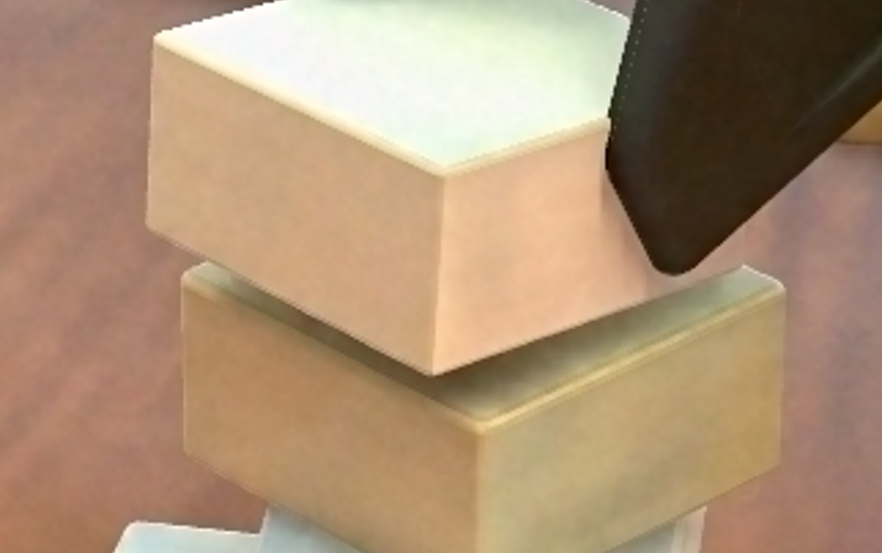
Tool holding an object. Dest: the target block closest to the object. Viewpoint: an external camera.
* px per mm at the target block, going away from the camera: 6.6
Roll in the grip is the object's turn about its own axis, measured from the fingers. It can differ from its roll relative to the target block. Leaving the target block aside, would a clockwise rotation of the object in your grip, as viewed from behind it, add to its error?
Yes
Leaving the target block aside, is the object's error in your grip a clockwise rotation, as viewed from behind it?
Yes
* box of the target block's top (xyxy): [171, 142, 797, 429]
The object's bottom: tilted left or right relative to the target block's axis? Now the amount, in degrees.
left, 3°
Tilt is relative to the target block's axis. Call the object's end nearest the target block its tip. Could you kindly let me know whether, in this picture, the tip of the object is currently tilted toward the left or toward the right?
The tip is tilted toward the left.
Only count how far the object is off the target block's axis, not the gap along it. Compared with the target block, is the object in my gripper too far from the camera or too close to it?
It's too close to the camera.
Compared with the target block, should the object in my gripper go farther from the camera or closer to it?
It should go farther from the camera.
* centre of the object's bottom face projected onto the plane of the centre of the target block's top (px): [442, 295]
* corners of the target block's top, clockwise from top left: [171, 272], [479, 142], [797, 281], [486, 429]
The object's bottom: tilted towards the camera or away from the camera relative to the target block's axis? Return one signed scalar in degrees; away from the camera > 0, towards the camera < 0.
-3
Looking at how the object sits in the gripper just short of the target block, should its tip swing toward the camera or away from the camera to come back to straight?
Its tip should swing 3° away from the camera.
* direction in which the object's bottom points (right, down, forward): [-0.03, 0.94, 0.35]
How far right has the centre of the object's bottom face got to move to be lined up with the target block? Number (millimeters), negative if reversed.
2.8
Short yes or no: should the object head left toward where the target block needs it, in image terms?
No
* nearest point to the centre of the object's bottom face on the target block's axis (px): [483, 231]
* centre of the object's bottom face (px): [442, 250]
